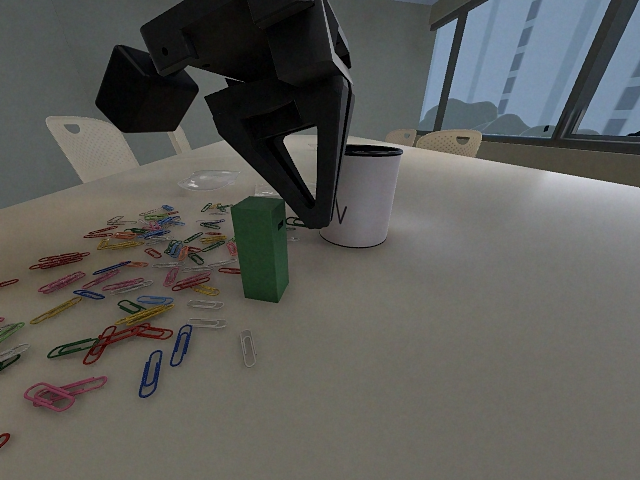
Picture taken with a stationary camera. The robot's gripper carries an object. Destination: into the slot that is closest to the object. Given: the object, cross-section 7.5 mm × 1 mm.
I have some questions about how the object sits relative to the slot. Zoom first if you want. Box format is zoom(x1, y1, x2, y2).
zoom(240, 160, 340, 260)
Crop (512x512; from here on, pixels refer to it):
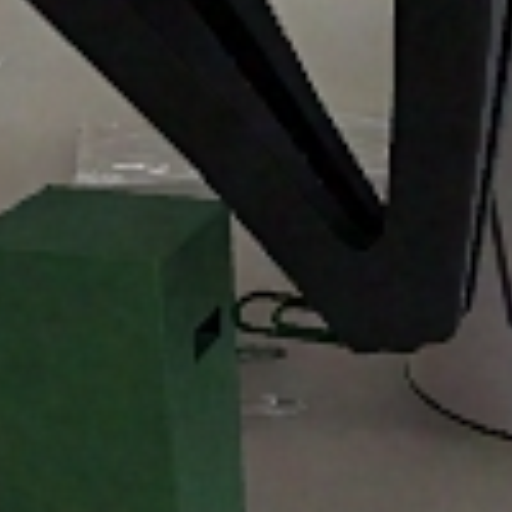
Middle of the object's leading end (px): (233, 308)
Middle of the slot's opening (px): (208, 333)
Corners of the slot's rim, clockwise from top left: (221, 302), (222, 332), (194, 364), (192, 333)
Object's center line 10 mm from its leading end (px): (303, 318)
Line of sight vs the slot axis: 70.4°
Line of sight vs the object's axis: 69.5°
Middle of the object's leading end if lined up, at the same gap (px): (226, 335)
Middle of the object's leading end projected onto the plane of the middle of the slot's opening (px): (215, 307)
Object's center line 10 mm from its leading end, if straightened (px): (304, 316)

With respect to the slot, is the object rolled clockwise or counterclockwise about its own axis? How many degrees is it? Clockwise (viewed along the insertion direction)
Hard to tell from this view: somewhere between 7.0° clockwise and 36.0° counterclockwise. A closer look or another angle would help.

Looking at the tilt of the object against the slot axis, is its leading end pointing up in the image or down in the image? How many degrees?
Up, 1.7°

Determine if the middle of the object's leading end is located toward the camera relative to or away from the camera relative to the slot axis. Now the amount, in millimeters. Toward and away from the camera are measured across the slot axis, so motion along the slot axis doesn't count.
Away, 1.9 mm
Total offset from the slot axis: 4.1 mm
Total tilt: 2.6°
